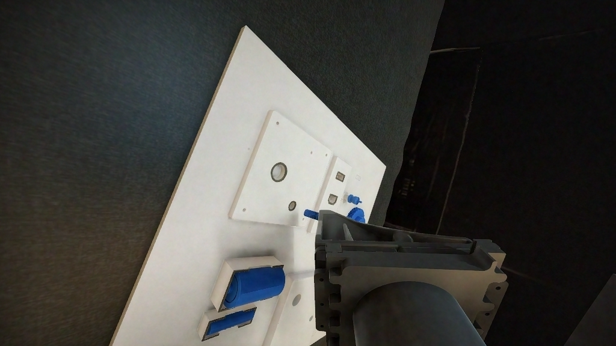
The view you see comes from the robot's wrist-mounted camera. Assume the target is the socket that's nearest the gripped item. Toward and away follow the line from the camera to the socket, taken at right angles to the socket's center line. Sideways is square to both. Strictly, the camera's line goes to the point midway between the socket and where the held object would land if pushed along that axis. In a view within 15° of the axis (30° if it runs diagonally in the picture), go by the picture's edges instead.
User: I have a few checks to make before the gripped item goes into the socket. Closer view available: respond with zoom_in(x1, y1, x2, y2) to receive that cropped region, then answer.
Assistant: zoom_in(250, 160, 350, 260)
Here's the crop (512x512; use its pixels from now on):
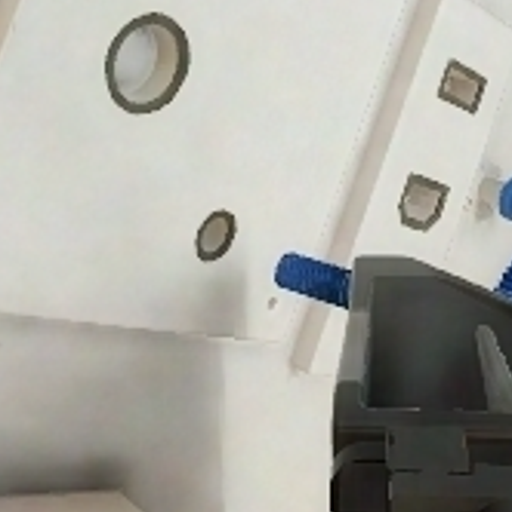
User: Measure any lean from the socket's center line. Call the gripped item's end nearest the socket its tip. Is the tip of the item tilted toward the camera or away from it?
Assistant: toward
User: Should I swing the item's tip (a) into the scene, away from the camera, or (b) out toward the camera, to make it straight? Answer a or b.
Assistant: a
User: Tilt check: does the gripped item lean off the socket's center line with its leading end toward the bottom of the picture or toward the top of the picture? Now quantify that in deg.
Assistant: 7° down
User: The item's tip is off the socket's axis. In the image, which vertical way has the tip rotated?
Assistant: Down
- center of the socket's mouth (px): (216, 235)
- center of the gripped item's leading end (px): (285, 269)
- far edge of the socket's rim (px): (227, 241)
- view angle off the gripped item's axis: 61°
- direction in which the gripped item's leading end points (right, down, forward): [-0.84, -0.16, 0.52]
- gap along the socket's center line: 23 mm
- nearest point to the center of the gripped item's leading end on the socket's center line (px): (284, 269)
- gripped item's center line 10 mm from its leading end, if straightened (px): (318, 285)
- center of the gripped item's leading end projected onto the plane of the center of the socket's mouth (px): (216, 235)
